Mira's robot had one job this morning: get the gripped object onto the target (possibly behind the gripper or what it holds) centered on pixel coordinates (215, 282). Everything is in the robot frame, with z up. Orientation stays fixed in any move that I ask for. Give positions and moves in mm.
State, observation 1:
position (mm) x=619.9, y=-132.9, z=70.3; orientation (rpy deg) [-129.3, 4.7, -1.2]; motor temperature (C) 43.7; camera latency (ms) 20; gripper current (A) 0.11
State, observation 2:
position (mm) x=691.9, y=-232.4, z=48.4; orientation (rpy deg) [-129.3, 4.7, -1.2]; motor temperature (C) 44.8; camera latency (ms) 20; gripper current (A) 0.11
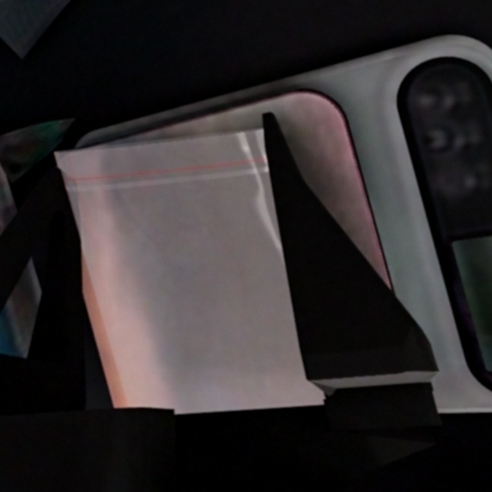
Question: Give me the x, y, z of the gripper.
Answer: x=691.9, y=-232.4, z=48.4
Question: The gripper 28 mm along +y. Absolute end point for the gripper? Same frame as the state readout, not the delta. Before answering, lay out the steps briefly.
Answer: Now at x=691.9, y=-232.4, z=48.4
Move by x=0.0, y=28.0, z=0.0
x: 691.9 + 0.0 = 691.9
y: -232.4 + 28.0 = -204.4
z: 48.4 + 0.0 = 48.4
=> x=691.9, y=-204.4, z=48.4
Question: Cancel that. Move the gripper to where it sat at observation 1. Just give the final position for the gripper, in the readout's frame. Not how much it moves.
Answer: x=619.9, y=-132.9, z=70.3
